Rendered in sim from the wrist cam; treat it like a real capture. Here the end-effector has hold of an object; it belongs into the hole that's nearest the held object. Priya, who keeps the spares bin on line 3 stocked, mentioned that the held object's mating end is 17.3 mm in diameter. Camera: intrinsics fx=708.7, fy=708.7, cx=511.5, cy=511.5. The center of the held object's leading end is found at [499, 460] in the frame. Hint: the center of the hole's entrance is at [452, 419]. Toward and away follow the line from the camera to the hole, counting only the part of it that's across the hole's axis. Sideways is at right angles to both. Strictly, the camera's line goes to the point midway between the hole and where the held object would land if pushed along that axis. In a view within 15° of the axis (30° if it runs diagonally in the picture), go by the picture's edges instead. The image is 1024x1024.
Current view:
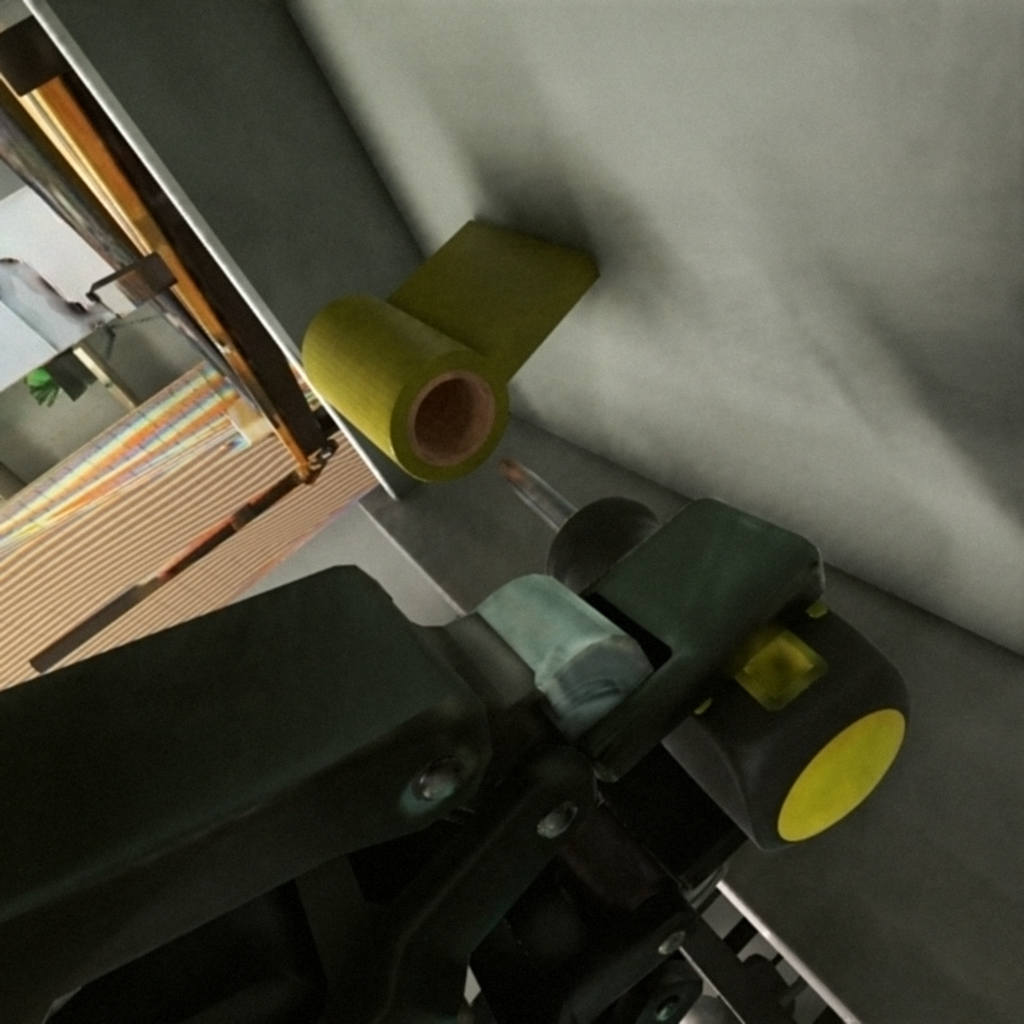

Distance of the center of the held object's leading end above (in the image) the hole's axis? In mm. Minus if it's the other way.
-1.2
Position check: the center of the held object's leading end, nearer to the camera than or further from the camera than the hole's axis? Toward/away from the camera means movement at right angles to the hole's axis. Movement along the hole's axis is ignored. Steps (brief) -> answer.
Leading end at [499, 460], hole at [452, 419]
Gap along the axis ≈ 8.4 mm
Pushed straight in, it lands at [481, 446]
Its miss has a component of 38.7 px further from the camera
Scale that way ≈ 3.34 px/mm
Offset = 38.7 / 3.34 = 11.6 mm
Final answer: further
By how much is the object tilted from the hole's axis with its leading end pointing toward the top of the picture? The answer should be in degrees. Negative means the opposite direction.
4
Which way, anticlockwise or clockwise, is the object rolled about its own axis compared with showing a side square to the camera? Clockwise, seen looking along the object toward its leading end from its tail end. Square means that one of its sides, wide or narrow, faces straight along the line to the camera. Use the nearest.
clockwise
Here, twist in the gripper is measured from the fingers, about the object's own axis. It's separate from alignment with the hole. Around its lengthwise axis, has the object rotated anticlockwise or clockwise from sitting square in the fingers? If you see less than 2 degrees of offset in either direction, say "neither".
anticlockwise
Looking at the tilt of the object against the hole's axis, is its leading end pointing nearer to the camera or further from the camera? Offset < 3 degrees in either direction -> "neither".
further
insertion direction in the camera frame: [-0.55, -0.44, 0.70]
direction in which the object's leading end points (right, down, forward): [-0.45, -0.46, 0.76]
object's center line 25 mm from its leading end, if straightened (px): [564, 507]
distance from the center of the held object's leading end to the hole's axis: 11.7 mm
